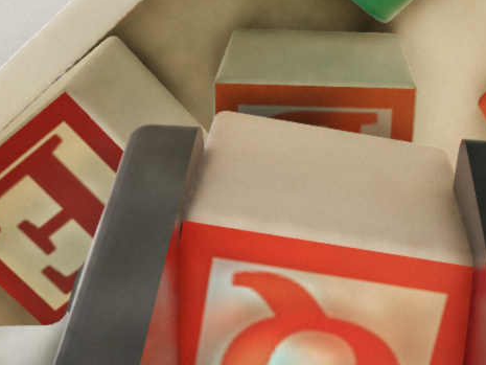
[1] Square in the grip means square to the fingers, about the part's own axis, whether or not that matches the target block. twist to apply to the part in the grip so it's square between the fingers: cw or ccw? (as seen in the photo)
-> ccw

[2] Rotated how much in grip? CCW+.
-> -8°

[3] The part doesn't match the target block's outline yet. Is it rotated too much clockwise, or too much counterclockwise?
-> It's rotated too much clockwise.

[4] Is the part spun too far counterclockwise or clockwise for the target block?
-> Clockwise

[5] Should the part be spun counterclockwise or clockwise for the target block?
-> Counterclockwise
